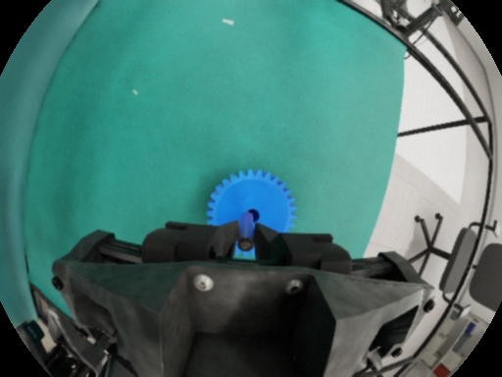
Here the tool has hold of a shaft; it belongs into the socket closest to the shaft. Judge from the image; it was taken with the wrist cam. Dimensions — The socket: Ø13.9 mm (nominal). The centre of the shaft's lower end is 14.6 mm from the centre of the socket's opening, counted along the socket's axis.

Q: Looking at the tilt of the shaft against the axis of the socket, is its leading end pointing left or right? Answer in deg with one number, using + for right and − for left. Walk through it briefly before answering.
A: Leading end at (246, 217)
50 mm back along its center line: (245, 242)
If it were straight, that would be at (250, 232)
The difference has a component of 4.6 px left
At about 1.38 px/mm, that's 4.6 / 1.38 = 3.3 mm
Its rear end leans asin(3.3 / 50) = 4° that way, so its leading end points right
Answer: 4
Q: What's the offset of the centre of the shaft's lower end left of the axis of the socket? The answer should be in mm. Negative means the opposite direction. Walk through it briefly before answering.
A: Leading end at (246, 217), socket at (252, 215)
Gap along the axis ≈ 14.6 mm
Pushed straight in, it lands at (246, 214)
Its miss has a component of 6.1 px left
Scale that way ≈ 0.95 px/mm
Offset = 6.1 / 0.95 = 6.4 mm
Answer: 6.4
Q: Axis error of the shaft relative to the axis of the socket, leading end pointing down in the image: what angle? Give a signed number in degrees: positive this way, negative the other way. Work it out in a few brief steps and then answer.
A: Leading end at (246, 217)
50 mm back along its center line: (245, 242)
If it were straight, that would be at (250, 232)
The difference has a component of 10.0 px down in the image
At about 1.29 px/mm, that's 10.0 / 1.29 = 7.8 mm
Its rear end leans asin(7.8 / 50) = 9° that way, so its leading end points up in the image
Answer: -9
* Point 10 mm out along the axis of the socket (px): (253, 218)
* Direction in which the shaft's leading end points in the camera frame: [0.00, -0.23, 0.97]
